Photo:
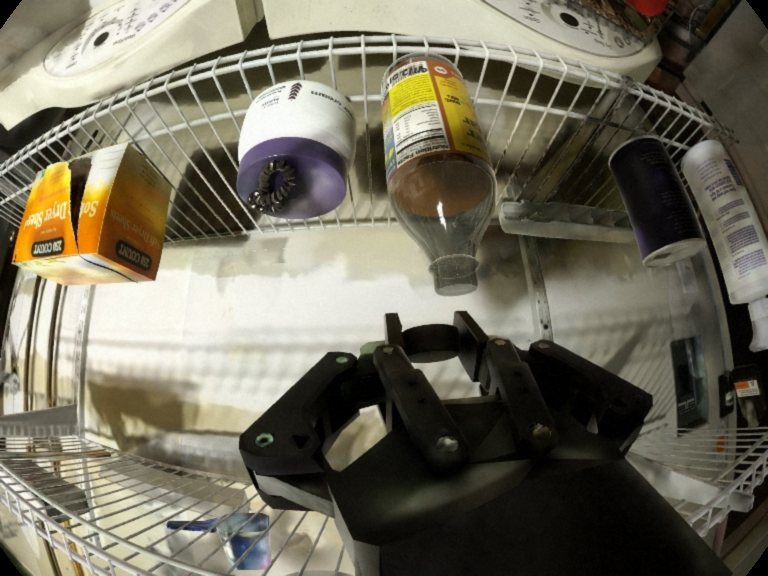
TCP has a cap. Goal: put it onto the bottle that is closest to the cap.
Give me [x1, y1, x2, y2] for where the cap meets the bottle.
[330, 230, 490, 390]
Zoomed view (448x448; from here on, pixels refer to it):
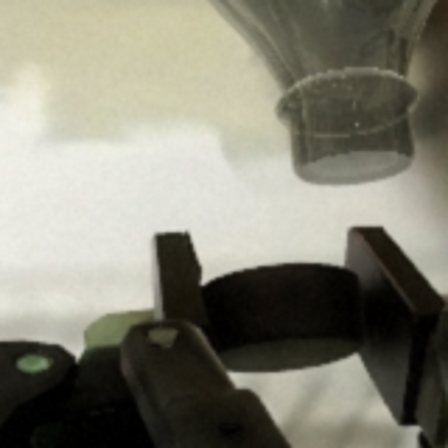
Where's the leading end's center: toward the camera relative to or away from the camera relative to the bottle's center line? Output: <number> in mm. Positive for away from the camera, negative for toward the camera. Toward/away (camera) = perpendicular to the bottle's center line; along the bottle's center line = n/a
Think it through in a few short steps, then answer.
Leading end at (277, 288), bottle at (354, 170)
Gap along the axis ≈ 23.7 mm
Pushed straight on, it lands at (269, 165)
Its miss has a component of 12.8 px toward the camera
Scale that way ≈ 1.52 px/mm
Offset = 12.8 / 1.52 = 8.4 mm
So: -8.4
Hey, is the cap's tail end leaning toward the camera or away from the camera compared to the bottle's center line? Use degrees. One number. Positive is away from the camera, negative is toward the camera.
-7
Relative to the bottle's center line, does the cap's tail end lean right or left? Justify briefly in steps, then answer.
Leading end at (277, 288)
10 mm back along its center line: (282, 341)
If it were straight, that would be at (281, 343)
The difference has a component of 2.1 px right
At about 5.55 px/mm, that's 2.1 / 5.55 = 0.4 mm
Its tail end leans asin(0.4 / 10) = 2° that way, so its leading end points left
So: right
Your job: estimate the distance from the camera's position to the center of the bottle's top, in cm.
17.7 cm
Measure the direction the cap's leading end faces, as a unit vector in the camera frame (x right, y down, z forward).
[-0.05, -0.90, 0.43]
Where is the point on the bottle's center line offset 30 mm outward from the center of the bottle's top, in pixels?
(368, 321)
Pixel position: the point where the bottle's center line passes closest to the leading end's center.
(365, 288)
